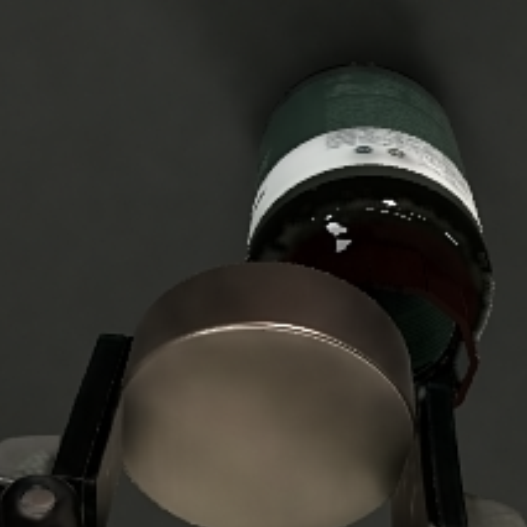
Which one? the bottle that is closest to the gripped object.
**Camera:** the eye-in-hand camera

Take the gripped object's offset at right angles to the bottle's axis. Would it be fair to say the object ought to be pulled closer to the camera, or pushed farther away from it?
pushed
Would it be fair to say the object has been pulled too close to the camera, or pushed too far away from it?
pulled
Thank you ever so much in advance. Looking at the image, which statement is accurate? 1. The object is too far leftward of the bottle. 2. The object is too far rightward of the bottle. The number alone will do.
1
